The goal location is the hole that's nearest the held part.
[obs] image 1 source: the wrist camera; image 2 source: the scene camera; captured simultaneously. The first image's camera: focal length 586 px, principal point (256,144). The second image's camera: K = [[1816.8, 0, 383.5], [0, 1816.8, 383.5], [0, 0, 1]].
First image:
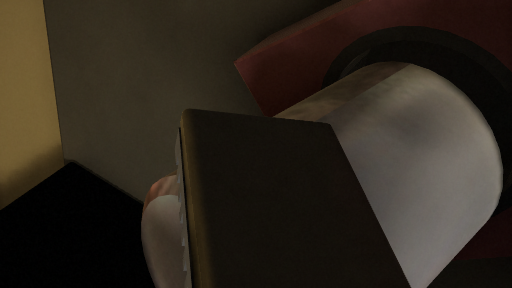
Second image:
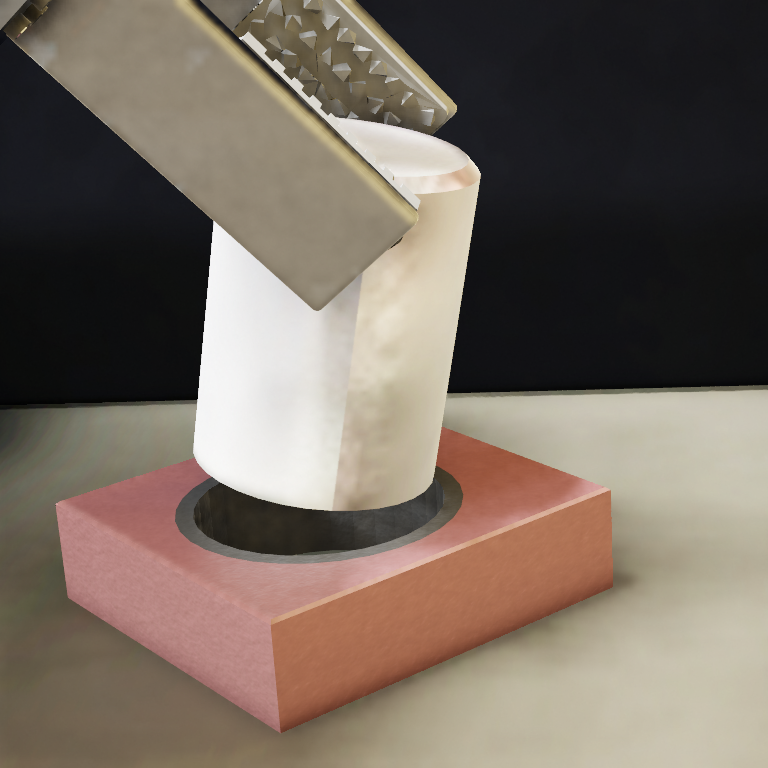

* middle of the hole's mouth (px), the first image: (418,132)
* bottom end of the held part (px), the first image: (408,152)
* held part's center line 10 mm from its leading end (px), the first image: (384,171)
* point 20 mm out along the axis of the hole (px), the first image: (385,178)
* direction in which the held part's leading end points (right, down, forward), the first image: [0.69, -0.41, 0.60]
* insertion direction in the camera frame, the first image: [0.54, -0.50, 0.67]
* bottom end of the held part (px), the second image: (313,463)
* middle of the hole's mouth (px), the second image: (319,502)
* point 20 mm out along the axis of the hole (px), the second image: (310,400)
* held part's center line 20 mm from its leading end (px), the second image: (326,362)
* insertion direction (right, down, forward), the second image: [0.06, 0.94, 0.33]
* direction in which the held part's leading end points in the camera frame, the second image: [-0.13, 0.93, 0.35]
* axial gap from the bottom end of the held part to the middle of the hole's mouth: 7 mm
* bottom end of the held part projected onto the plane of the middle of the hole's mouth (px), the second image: (316,500)
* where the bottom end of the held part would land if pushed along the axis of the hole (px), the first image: (420,137)
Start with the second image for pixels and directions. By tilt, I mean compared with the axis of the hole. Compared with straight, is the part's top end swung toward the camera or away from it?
The top end is swung toward the camera.
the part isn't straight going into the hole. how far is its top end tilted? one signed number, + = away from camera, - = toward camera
-2°
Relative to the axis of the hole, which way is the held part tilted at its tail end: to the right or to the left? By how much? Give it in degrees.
right, 11 degrees
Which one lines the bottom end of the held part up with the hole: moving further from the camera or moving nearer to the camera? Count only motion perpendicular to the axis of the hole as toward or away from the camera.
nearer
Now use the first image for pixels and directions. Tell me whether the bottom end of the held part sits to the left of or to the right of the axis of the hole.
right
